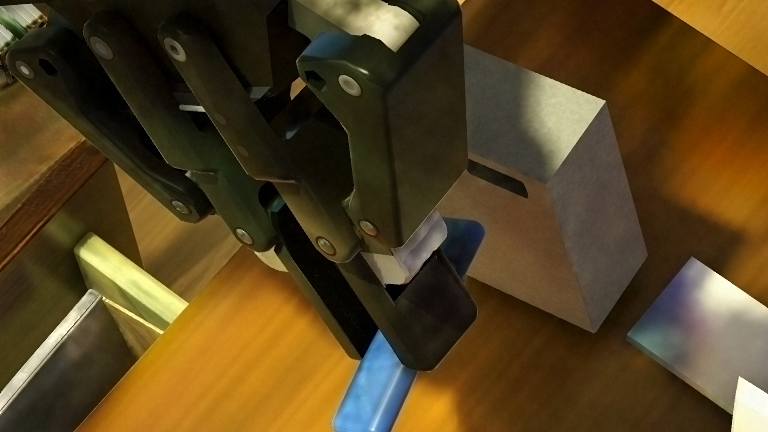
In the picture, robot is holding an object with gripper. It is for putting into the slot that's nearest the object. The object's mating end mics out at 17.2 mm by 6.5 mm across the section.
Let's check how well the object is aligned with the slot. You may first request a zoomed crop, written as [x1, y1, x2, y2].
[130, 32, 530, 432]
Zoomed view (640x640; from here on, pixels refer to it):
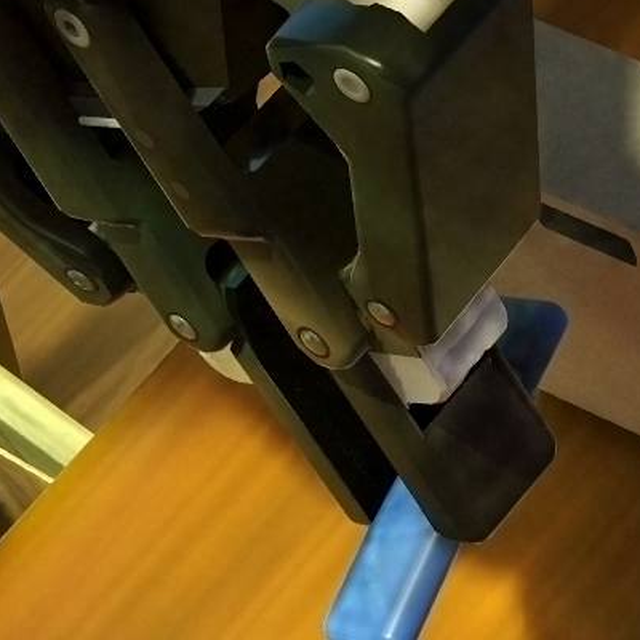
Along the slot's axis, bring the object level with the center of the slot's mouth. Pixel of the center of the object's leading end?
[581, 231]
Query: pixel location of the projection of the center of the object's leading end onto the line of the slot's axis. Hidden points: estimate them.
[533, 302]
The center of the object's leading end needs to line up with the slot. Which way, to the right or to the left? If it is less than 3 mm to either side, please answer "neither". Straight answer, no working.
neither
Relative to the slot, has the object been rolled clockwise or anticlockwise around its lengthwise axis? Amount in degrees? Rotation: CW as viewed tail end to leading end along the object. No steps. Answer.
27 deg anticlockwise
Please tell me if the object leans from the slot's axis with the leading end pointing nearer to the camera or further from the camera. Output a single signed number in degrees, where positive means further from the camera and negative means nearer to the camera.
-5
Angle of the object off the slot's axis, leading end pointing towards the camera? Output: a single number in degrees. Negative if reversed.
5
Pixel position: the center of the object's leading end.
[530, 301]
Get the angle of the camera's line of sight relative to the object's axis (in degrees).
74
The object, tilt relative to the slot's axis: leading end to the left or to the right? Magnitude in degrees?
9 deg left
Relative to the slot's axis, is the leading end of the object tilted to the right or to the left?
left
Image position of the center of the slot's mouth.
[584, 232]
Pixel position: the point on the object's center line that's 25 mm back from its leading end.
[455, 450]
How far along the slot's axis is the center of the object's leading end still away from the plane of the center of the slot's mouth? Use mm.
13.6 mm
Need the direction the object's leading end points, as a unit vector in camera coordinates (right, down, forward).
[0.44, -0.86, 0.26]
